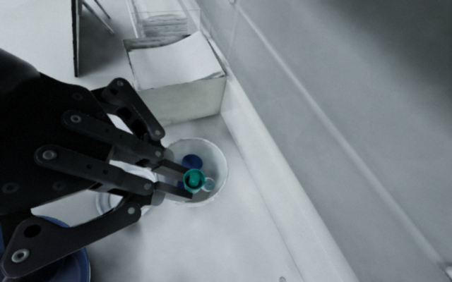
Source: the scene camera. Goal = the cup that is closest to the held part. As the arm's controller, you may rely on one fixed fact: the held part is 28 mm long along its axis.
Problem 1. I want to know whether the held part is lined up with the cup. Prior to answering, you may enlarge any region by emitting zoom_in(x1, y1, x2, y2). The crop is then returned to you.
zoom_in(70, 52, 300, 282)
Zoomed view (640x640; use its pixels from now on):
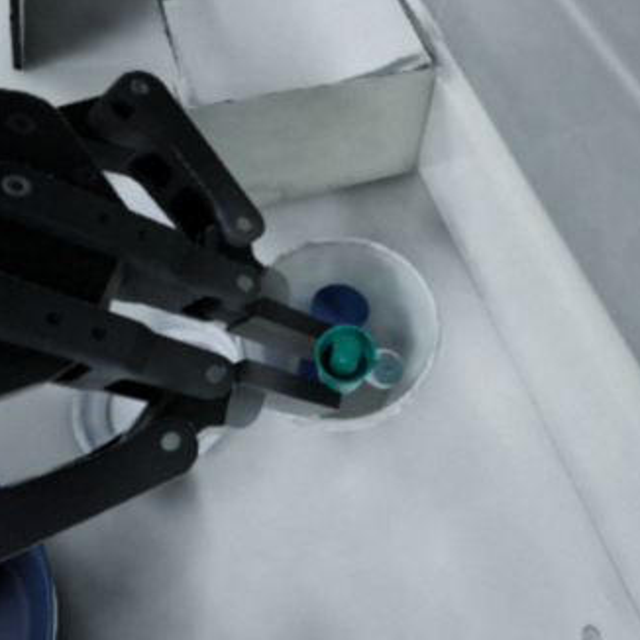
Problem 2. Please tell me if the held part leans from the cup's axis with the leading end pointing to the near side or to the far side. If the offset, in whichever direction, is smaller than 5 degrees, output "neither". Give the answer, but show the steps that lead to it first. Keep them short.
Leading end at x=341, y=372
20 mm back along its center line: x=345, y=355
If it were straight, that would be at x=340, y=356
The difference has a component of 0.8 px to the far side
At about 3.09 px/mm, that's 0.8 / 3.09 = 0.3 mm
Its upper end leans asin(0.3 / 20) = 1° that way, so its leading end points to the near side
Answer: neither
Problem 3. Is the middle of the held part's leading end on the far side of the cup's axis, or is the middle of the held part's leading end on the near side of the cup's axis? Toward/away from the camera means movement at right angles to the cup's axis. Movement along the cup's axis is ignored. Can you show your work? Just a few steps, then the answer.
Leading end at x=341, y=372, cup at x=342, y=322
Gap along the axis ≈ 35.1 mm
Pushed straight in, it lands at x=341, y=393
Its miss has a component of 71.4 px to the near side
Scale that way ≈ 2.27 px/mm
Offset = 71.4 / 2.27 = 31.5 mm
Answer: near side
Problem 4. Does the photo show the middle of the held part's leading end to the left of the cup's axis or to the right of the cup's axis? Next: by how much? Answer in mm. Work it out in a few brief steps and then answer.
Leading end at x=341, y=372, cup at x=342, y=322
Gap along the axis ≈ 35.1 mm
Pushed straight in, it lands at x=341, y=393
Its miss has a component of 1.7 px left
Scale that way ≈ 2.35 px/mm
Offset = 1.7 / 2.35 = 0.7 mm
Answer: 0.7 mm left
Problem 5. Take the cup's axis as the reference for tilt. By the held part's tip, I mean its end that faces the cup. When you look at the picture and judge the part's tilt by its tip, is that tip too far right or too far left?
The tip is too far left.
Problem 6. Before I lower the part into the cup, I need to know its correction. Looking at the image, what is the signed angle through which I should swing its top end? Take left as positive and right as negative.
5°
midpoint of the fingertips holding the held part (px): x=327, y=374
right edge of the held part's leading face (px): x=362, y=371
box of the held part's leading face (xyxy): [319, 351, 362, 394]
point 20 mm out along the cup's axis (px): x=341, y=305
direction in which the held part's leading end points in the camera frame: [-0.24, 0.49, 0.84]
